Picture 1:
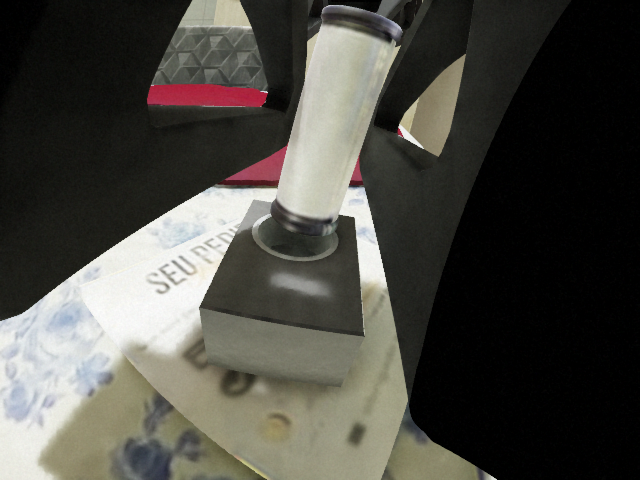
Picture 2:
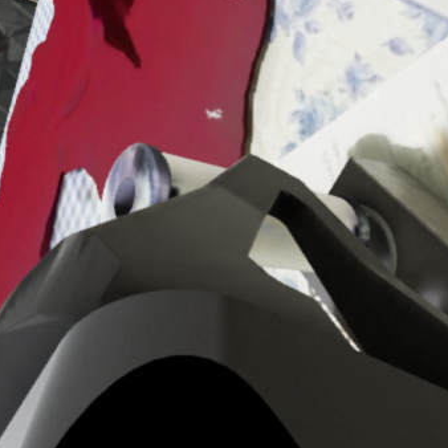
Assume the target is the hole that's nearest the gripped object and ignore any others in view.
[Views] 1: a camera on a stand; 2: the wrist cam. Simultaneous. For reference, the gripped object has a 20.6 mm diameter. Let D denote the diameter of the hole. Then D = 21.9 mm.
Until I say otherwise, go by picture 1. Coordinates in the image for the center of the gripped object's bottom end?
(303, 218)

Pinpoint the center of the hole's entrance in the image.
(295, 233)

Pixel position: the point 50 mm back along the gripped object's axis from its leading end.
(353, 50)

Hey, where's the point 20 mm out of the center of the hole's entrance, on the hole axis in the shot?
(306, 169)

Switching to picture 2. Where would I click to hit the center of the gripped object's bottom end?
(337, 235)

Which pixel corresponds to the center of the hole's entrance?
(353, 254)

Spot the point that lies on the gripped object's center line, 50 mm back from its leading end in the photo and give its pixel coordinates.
(168, 205)

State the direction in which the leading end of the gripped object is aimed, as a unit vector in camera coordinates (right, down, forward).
[0.76, 0.22, 0.61]

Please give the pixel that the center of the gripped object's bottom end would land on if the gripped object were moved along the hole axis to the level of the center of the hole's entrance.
(343, 235)

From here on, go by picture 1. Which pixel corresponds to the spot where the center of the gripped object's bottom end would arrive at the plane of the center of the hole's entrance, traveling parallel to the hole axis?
(302, 225)

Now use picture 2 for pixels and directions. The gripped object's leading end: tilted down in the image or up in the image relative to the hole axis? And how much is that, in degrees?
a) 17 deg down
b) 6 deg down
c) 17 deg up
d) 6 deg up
b

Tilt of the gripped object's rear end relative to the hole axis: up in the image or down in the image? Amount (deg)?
up, 6 deg

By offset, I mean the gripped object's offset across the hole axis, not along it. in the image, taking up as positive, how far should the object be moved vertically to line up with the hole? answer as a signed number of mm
-4.6 mm

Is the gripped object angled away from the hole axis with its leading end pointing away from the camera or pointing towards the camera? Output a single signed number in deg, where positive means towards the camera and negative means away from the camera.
-1

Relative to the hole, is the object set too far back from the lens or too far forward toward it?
Too far back from the lens, 2.9 mm.

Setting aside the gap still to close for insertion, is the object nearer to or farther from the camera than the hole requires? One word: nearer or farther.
farther

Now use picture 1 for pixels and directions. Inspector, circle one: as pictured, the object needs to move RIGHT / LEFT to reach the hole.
Left

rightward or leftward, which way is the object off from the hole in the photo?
rightward

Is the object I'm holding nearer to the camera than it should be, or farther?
It's farther than it should be.

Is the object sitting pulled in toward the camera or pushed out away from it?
Pushed out away from the camera, 5.2 mm.
